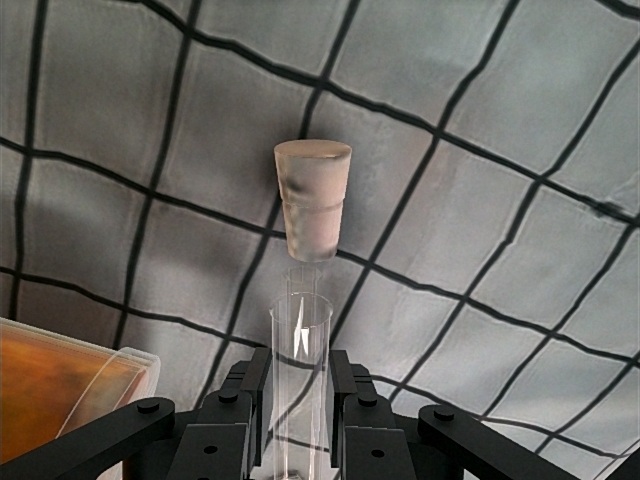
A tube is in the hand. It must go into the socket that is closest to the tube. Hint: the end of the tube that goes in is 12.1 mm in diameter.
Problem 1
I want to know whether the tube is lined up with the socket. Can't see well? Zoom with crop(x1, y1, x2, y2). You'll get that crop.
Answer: crop(210, 230, 380, 400)
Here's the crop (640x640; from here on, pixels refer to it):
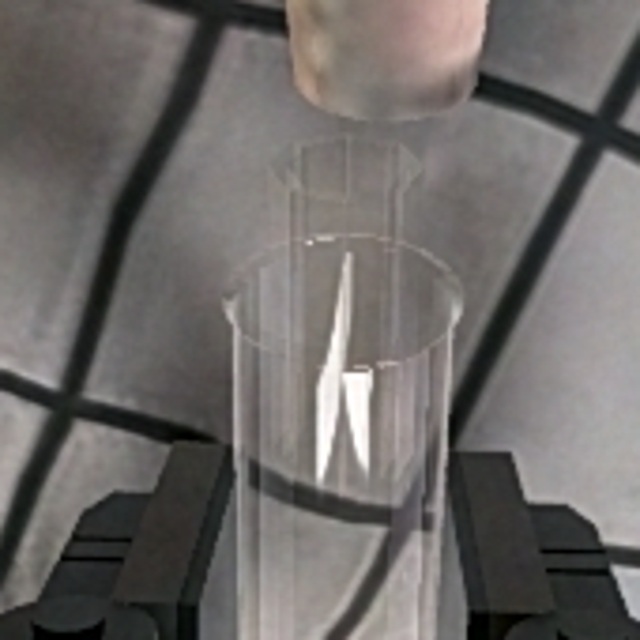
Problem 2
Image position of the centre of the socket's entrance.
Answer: (386, 80)
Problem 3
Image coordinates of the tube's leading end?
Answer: (346, 165)
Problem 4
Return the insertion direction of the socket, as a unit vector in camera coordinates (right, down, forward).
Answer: [0.01, -0.90, -0.43]
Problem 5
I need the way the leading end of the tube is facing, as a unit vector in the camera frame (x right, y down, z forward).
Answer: [0.03, -0.92, -0.39]
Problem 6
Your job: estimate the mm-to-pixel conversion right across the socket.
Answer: 12.3
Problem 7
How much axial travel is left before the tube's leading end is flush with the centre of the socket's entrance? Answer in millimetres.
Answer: 8.2 mm
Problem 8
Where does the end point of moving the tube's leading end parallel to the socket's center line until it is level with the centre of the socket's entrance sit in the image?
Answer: (345, 79)
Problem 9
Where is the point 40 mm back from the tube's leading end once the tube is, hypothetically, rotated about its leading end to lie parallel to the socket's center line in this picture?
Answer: (350, 530)
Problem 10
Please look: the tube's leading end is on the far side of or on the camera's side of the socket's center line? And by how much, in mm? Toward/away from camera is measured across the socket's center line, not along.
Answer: Far side, 0.2 mm
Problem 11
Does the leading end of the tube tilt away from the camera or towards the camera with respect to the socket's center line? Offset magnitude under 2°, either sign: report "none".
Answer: Away
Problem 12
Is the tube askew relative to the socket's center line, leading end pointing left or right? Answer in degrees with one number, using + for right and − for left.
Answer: 1.4
